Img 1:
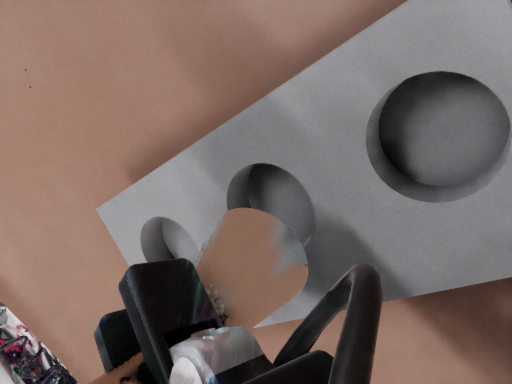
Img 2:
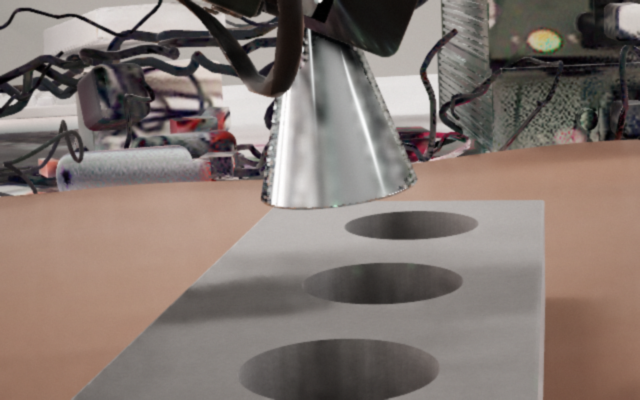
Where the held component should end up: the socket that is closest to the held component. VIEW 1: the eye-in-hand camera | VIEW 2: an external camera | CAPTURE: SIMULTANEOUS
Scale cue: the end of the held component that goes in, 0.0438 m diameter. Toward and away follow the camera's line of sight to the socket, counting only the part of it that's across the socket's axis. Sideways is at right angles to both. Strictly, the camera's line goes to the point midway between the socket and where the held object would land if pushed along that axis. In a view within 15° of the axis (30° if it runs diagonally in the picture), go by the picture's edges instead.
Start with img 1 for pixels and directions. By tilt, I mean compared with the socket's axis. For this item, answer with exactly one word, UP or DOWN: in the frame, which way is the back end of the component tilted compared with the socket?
DOWN
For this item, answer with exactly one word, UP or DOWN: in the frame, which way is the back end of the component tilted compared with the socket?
DOWN
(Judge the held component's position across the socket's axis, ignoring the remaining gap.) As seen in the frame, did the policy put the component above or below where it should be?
Below
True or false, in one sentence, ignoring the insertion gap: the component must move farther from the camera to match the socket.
True, it must move farther from the camera.
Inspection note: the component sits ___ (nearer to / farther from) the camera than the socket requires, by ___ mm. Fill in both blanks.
Nearer to, 1.3 mm
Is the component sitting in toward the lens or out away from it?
in
